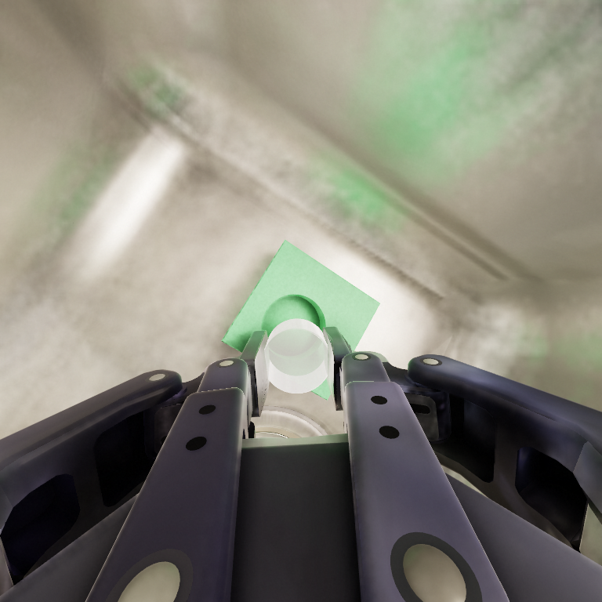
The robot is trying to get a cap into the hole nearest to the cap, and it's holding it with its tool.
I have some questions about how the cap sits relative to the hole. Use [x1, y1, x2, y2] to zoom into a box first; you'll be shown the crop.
[220, 280, 390, 450]
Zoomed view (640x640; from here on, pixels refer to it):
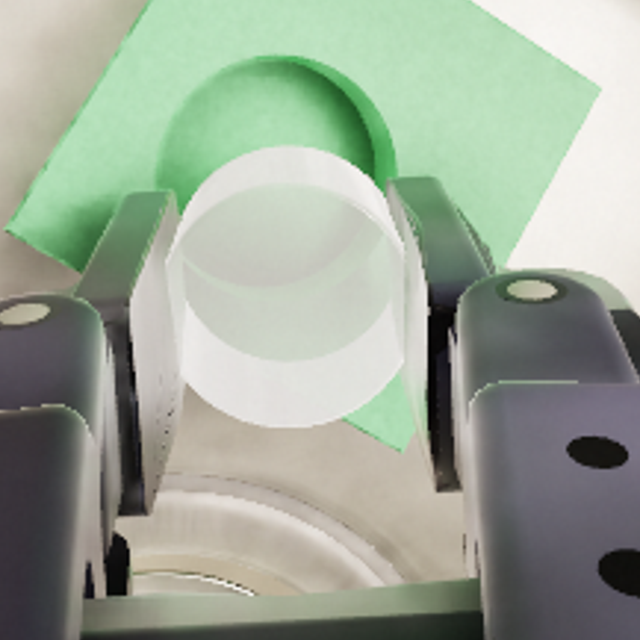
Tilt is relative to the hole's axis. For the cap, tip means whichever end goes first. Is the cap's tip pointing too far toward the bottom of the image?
No
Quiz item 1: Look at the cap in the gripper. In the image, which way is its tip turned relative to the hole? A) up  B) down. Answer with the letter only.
A
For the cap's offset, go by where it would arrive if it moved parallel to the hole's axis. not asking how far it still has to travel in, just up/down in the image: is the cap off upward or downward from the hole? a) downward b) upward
a
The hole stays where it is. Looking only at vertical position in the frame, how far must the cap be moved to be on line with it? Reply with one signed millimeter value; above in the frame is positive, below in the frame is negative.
+10 mm
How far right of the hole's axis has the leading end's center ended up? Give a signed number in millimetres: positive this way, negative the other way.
0
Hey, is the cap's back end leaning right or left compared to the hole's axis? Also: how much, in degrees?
Left, 11.2°
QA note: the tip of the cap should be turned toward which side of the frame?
Left
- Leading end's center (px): (288, 255)
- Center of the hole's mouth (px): (279, 177)
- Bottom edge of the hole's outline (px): (279, 302)
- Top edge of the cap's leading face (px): (288, 145)
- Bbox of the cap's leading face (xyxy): [175, 146, 400, 361]
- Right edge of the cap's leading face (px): (400, 259)
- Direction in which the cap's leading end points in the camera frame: [-0.01, -0.16, 0.99]
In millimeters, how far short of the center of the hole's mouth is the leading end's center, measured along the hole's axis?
Can't tell exactly from nearly end-on: probably 0 to 7 mm. A side view would help.
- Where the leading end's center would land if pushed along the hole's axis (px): (281, 250)
